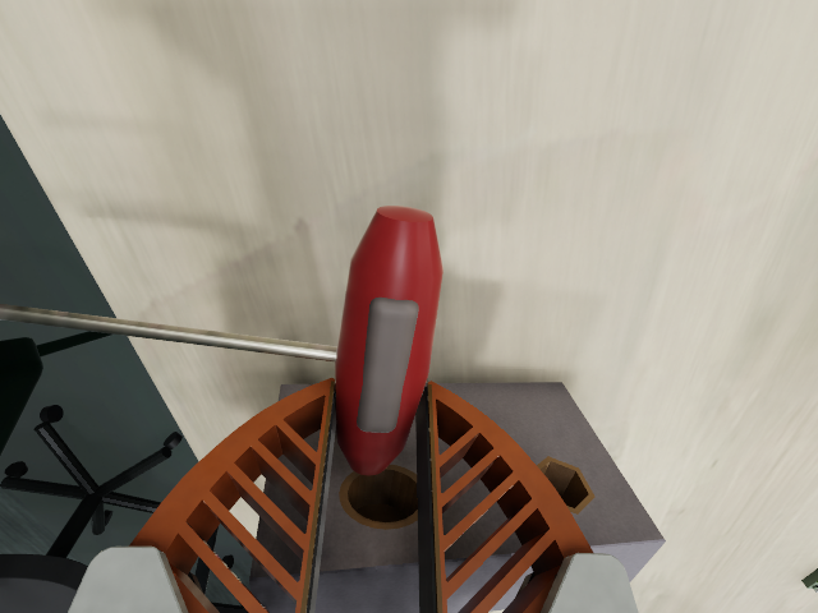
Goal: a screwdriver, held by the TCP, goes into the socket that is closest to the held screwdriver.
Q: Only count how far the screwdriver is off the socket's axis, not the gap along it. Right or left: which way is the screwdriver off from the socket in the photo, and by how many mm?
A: Left, 6.9 mm
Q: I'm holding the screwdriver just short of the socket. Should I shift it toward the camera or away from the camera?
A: I should shift it toward the camera.
